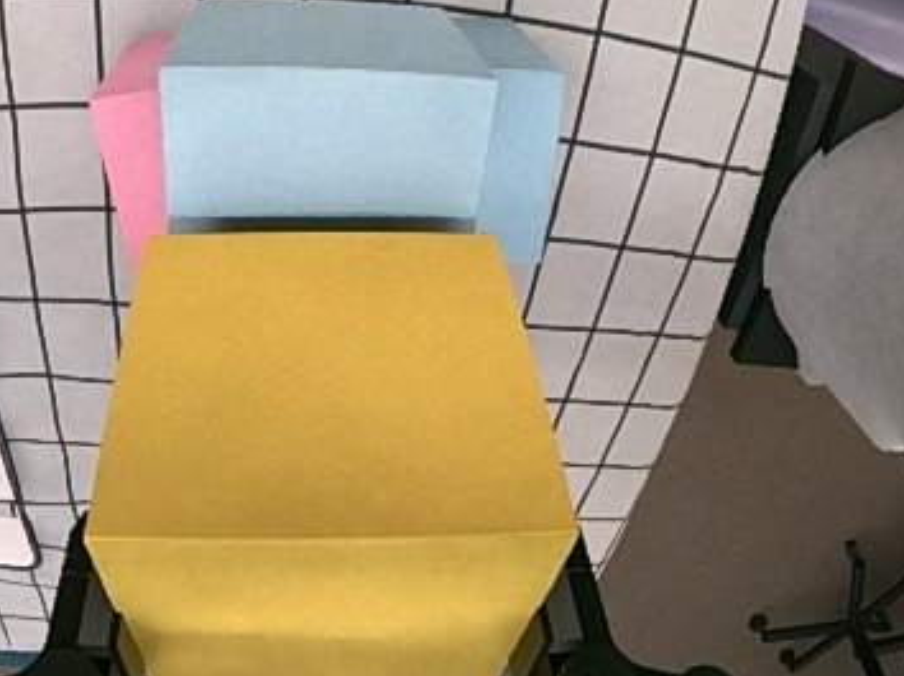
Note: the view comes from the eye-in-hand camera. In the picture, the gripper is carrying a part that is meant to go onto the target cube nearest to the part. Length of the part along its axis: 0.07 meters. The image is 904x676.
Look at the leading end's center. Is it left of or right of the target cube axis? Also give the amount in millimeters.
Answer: left, 2.5 mm

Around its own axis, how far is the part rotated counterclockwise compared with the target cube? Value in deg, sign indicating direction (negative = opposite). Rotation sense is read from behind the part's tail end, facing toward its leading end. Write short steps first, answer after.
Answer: Across its leading end, its midline runs from [167, 357] to [471, 355]
Matched to the target cube, that would run from [167, 353] to [470, 359]
So it's rolled about 2° counterclockwise
=> 2

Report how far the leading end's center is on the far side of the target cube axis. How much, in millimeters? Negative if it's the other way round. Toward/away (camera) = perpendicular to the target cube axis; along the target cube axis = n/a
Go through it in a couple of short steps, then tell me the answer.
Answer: Leading end at [320, 355], target cube at [323, 220]
Gap along the axis ≈ 14.0 mm
Pushed straight on, it lands at [318, 320]
Its miss has a component of 99.0 px farther from the camera
Scale that way ≈ 3.64 px/mm
Offset = 99.0 / 3.64 = 27.2 mm
=> 27.2

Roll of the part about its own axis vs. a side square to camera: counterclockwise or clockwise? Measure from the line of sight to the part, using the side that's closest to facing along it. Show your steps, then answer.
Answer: Across its leading end, its midline runs from [167, 357] to [471, 355]
Square to the camera, that would run from [168, 361] to [471, 351]
So it's rolled about 2° clockwise
=> clockwise

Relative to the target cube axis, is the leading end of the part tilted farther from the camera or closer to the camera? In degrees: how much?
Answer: closer, 7°

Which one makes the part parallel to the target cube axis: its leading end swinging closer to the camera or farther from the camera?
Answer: farther
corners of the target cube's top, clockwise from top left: [156, 66], [503, 79], [455, 351], [174, 344]
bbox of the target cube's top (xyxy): [156, 66, 503, 351]
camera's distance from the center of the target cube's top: 17.4 cm
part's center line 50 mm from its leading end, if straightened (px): [327, 527]
